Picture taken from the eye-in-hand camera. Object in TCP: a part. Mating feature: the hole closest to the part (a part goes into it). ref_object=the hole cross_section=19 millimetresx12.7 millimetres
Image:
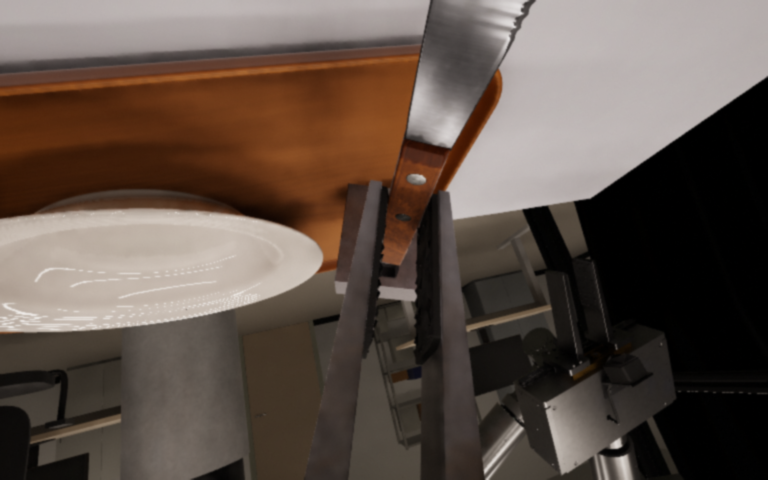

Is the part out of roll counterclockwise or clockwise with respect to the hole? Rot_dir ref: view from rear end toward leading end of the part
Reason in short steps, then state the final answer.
Across its leading end, its midline runs from [375, 252] to [403, 258]
Matched to the hole, that would run from [375, 253] to [403, 256]
So it's rolled about 7° clockwise
Answer: clockwise

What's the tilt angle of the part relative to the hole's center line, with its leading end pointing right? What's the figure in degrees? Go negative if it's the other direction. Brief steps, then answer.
Leading end at [389, 255]
50 mm back along its center line: [402, 217]
If it were straight, that would be at [403, 214]
The difference has a component of 0.5 px left
At about 2.55 px/mm, that's 0.5 / 2.55 = 0.2 mm
Its rear end leans asin(0.2 / 50) = 0° that way
Answer: 0

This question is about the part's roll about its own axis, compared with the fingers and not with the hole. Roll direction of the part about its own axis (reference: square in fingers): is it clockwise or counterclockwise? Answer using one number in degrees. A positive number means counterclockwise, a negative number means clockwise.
-5

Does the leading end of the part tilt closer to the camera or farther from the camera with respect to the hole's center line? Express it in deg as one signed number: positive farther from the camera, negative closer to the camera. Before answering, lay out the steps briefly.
If it were straight, the part would be seen about 20° from end-on
It's seen about 18° from end-on
Its rear end leans 20 - 18 = 2° closer to the camera, so its leading end points farther from the camera
Answer: 2

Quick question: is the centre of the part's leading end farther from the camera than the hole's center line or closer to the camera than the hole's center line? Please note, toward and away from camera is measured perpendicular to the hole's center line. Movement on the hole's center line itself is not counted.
closer
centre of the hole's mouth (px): [384, 266]
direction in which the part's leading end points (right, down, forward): [-0.09, 0.34, 0.94]
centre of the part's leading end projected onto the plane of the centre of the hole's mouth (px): [383, 270]
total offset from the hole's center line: 2.5 mm
